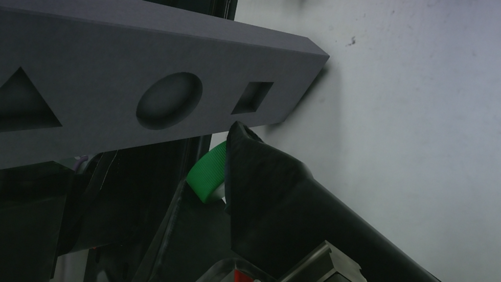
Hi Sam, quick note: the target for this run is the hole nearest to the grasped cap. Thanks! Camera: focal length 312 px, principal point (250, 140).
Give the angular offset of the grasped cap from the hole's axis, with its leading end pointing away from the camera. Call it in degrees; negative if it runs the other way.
-7

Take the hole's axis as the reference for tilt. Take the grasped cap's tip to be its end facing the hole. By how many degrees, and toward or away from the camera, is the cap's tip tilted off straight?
7 degrees, toward the camera.

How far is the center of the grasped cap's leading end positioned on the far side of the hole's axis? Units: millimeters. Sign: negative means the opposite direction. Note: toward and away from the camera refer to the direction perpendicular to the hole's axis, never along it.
4.5

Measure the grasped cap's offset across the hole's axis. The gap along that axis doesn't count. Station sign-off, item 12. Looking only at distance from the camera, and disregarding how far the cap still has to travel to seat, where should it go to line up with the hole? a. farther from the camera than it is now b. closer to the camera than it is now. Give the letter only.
b
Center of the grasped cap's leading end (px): (215, 160)
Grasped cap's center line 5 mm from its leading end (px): (222, 169)
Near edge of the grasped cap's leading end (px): (208, 151)
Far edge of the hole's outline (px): (184, 118)
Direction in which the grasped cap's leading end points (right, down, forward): [-0.63, -0.73, 0.27]
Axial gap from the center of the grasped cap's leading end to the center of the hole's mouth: 34.4 mm
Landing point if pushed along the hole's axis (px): (173, 108)
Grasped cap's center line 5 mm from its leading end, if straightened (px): (222, 168)
